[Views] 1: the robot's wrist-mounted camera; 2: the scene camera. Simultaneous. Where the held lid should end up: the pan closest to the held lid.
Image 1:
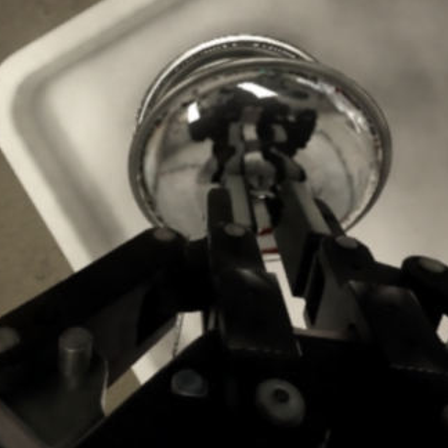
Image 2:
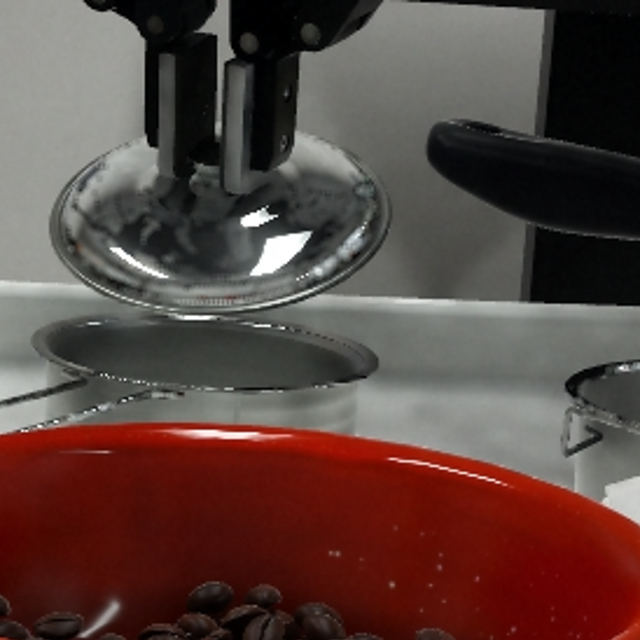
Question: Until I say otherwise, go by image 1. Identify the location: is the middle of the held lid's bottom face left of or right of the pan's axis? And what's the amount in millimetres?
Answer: right, 3 mm
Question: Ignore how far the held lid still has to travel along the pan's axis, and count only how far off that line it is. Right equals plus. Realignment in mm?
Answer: -3 mm
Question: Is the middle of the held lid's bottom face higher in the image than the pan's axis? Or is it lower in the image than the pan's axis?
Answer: lower
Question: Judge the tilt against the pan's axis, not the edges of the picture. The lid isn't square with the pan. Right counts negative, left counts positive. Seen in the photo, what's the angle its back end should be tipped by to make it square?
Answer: 3°
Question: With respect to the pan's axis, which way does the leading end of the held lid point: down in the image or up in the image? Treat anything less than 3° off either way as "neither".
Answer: up
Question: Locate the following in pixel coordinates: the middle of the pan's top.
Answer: (239, 146)
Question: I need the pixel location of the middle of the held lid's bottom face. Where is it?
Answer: (254, 173)
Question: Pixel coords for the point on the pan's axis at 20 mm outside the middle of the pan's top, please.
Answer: (242, 155)
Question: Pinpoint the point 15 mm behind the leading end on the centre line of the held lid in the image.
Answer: (258, 199)
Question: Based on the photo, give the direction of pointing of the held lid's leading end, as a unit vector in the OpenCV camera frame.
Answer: [0.08, -0.59, 0.80]
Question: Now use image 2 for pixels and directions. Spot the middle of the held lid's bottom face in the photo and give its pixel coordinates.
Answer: (220, 219)
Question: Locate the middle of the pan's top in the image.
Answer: (204, 348)
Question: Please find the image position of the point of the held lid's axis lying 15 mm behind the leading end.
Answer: (217, 174)
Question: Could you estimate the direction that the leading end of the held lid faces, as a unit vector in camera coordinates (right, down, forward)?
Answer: [0.05, 0.80, 0.60]
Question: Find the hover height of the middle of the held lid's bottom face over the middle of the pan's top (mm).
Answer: 38 mm
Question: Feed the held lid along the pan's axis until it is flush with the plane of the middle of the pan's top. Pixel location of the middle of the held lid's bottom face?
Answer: (211, 351)
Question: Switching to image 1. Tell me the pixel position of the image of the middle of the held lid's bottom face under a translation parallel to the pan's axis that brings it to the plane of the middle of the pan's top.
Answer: (247, 154)
